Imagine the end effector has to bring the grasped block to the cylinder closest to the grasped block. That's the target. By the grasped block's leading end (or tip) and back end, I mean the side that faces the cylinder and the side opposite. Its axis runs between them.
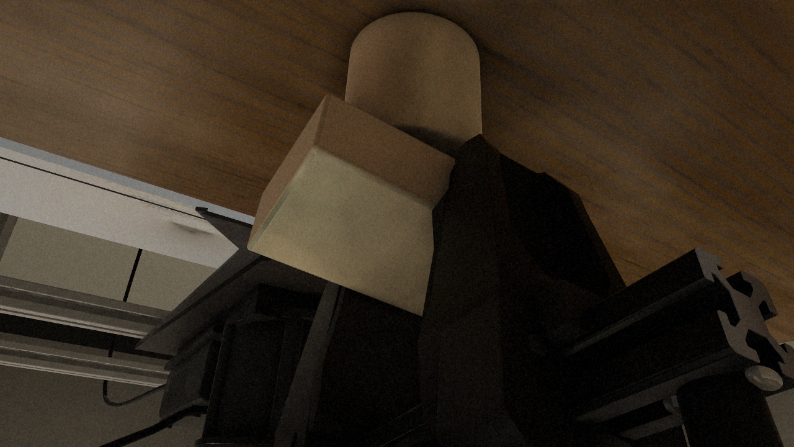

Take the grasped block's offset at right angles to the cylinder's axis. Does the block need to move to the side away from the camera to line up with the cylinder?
No
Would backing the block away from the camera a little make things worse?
Yes
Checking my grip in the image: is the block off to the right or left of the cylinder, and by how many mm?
Right, 4.1 mm
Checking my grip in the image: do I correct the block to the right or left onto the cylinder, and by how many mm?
Left, 4.1 mm
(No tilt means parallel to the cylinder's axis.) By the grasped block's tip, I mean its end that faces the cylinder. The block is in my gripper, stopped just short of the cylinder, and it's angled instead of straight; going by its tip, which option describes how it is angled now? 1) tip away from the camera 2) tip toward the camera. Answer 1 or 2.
1
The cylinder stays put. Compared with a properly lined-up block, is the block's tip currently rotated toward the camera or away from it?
The tip is rotated 13° away from the camera.
